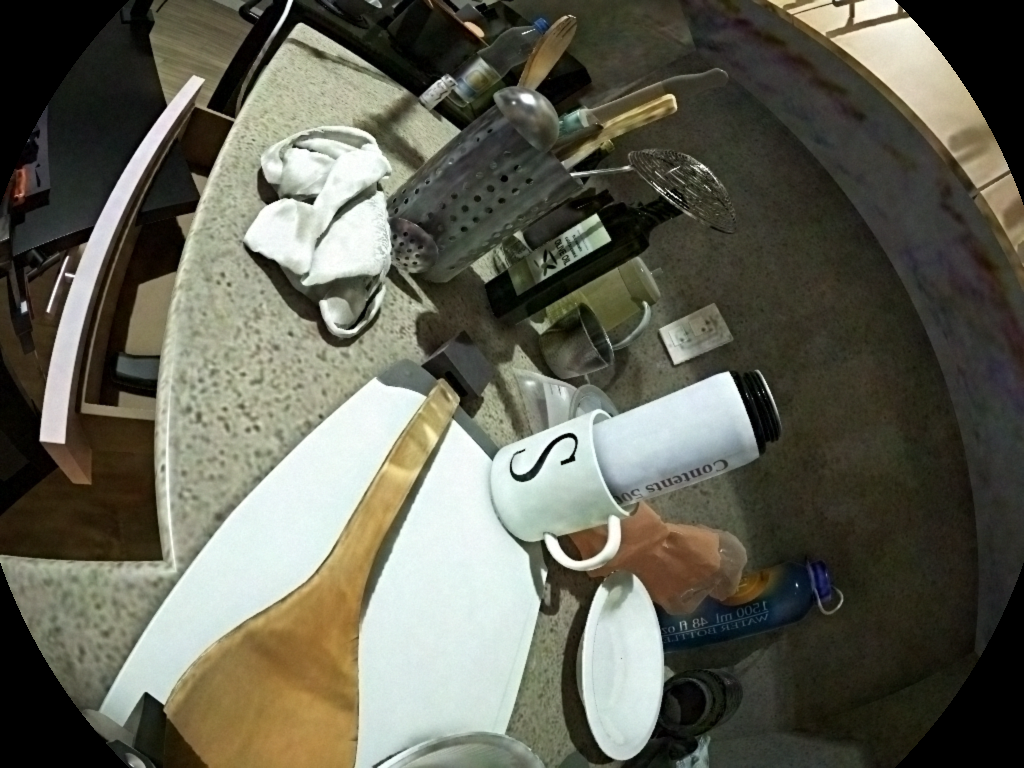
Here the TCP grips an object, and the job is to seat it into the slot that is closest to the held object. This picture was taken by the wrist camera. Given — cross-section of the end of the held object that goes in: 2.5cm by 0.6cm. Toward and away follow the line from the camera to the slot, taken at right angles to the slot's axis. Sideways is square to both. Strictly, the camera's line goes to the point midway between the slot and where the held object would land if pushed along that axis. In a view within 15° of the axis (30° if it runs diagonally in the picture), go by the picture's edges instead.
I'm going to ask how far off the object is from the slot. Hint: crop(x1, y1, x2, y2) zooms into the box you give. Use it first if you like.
crop(380, 360, 510, 490)
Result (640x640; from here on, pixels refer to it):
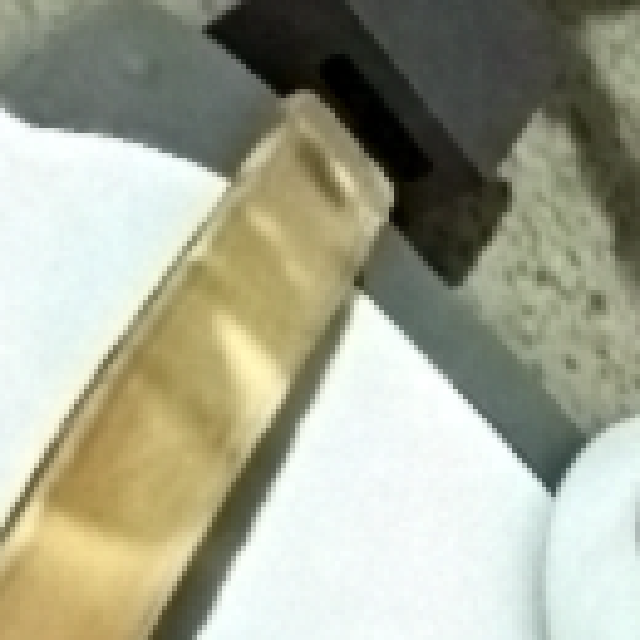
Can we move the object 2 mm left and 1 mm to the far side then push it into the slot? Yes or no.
No. That move goes the wrong way. Tilt the object's back end 3° left and 15° to the far side, pivoting on its leading end. Turn it 2° clockwise, as seen from its back end. Move the object 2 mm right and 1 mm to the far side. Then guide it straight in.
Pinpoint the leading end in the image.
(341, 145)
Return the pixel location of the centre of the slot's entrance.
(375, 118)
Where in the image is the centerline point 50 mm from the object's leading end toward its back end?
(263, 276)
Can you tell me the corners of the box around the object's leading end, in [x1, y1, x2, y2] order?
[291, 87, 391, 200]
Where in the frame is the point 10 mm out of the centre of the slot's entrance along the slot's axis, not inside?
(352, 148)
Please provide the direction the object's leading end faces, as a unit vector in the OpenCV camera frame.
[0.07, -0.36, 0.93]
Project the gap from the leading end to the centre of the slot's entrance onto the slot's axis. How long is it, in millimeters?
13 mm
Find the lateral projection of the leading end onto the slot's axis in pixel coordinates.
(345, 156)
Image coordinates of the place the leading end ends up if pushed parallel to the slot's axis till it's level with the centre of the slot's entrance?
(371, 107)
